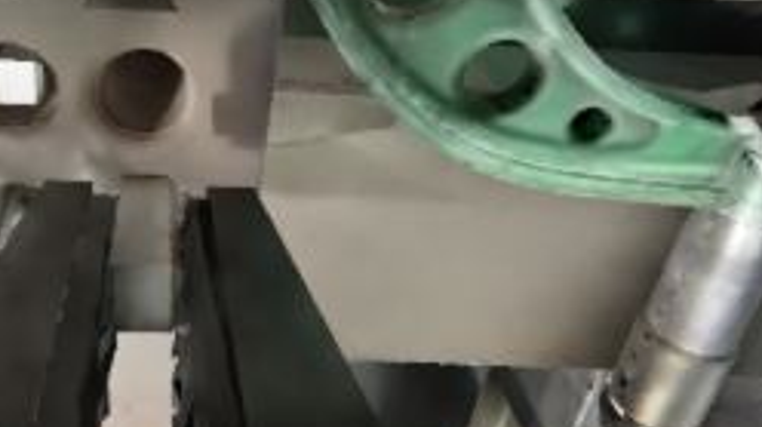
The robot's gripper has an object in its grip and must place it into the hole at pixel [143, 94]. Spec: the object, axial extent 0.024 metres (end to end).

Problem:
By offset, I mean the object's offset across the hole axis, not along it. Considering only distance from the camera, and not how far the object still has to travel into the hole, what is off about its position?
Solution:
It is too far from the camera

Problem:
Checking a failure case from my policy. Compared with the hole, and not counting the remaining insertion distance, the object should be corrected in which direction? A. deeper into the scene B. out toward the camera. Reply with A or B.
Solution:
B

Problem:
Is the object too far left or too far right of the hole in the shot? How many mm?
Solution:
Right, 1.9 mm

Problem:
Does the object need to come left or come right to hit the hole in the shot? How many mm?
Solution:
Left, 1.9 mm

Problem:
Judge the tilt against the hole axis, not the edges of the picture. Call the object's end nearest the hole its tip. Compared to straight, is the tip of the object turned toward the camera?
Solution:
No

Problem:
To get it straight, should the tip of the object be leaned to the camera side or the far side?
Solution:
Lean it 13° to the camera side.

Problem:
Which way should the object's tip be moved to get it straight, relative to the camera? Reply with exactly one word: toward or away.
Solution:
toward
